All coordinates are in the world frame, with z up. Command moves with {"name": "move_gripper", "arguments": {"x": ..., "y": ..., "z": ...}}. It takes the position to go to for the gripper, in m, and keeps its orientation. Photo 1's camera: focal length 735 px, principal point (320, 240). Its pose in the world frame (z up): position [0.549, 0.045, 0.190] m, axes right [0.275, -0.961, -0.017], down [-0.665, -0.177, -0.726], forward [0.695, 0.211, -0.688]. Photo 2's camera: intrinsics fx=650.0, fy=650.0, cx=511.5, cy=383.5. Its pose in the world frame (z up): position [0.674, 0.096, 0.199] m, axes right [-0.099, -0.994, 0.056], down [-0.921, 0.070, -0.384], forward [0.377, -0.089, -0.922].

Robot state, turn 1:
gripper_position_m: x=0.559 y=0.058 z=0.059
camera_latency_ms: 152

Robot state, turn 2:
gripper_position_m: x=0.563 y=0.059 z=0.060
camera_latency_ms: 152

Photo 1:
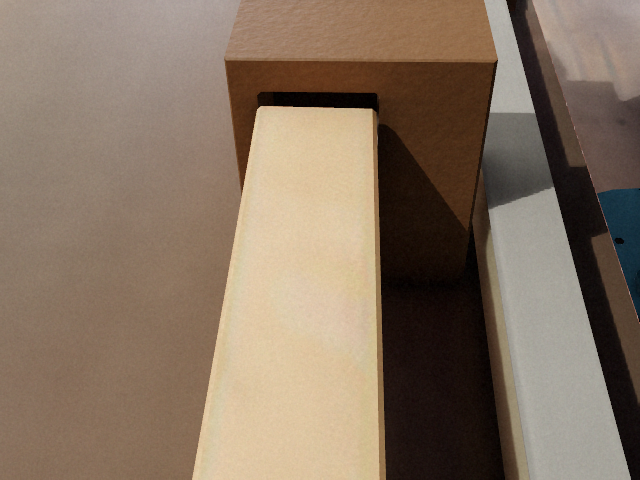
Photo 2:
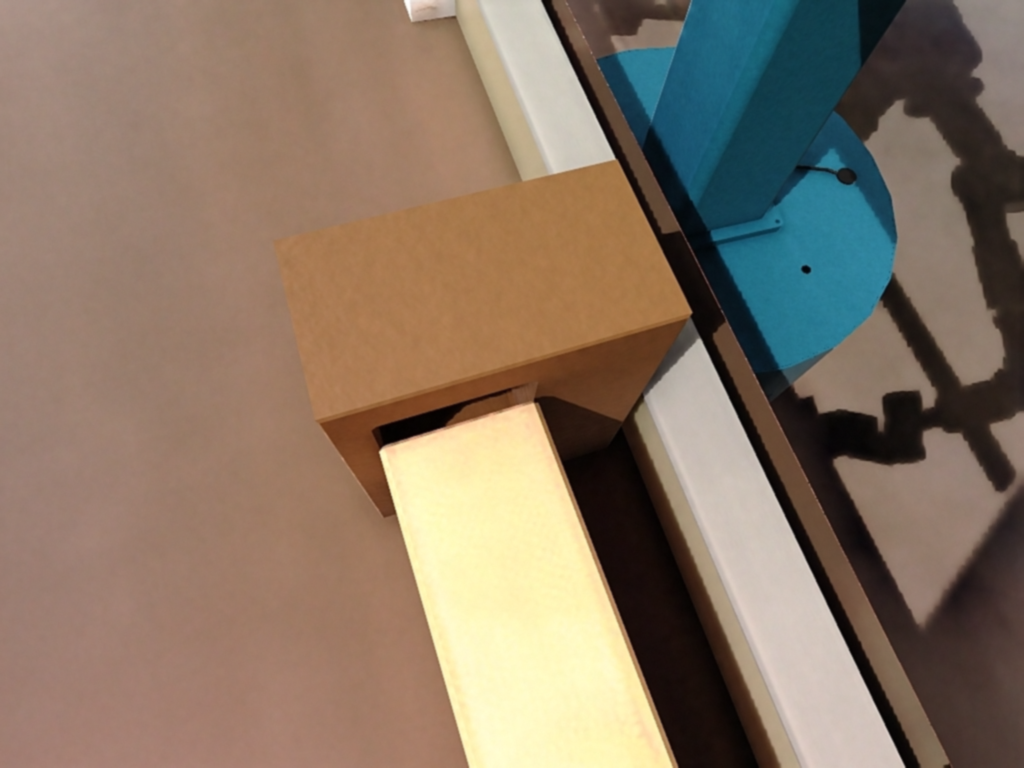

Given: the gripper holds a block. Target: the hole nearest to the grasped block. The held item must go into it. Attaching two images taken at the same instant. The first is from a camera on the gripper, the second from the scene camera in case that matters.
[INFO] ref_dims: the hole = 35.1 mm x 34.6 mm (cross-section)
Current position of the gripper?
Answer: x=0.563 y=0.059 z=0.060
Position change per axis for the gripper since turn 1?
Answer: x=0.004 y=0.001 z=0.001
